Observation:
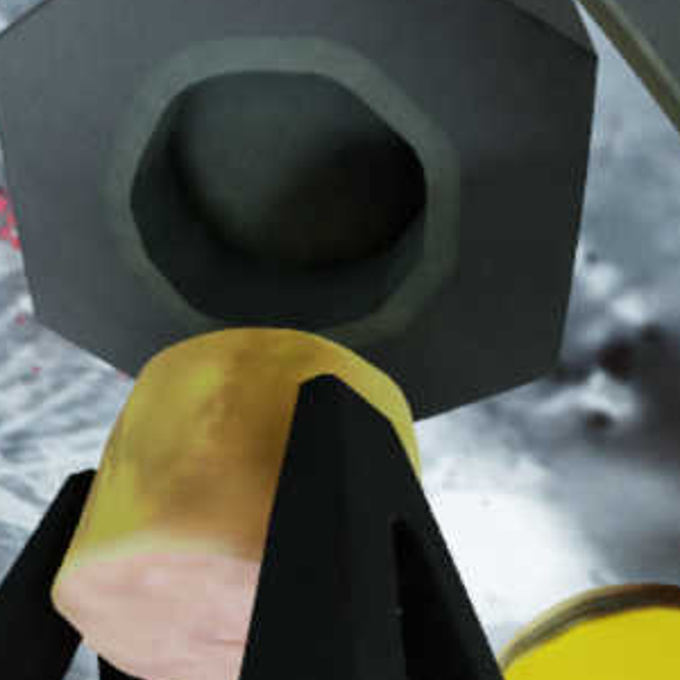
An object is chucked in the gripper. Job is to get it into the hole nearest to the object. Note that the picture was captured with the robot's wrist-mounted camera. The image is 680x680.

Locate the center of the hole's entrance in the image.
(274, 214)
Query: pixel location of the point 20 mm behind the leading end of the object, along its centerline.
(247, 549)
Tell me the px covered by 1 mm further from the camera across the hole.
6.7
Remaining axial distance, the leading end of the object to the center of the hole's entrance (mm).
14.7 mm
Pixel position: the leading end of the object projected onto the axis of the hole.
(246, 276)
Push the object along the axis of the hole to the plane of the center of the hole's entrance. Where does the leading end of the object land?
(294, 345)
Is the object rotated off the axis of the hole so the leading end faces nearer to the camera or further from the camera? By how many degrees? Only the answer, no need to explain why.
nearer, 6°
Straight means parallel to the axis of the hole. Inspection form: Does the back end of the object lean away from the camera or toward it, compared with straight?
The back end leans 6° away from the camera.
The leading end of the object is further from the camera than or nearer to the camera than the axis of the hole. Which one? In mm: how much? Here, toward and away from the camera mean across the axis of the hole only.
further, 18.8 mm
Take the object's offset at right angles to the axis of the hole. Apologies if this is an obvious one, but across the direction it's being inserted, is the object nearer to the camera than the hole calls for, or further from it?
further
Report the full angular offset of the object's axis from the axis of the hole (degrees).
10°
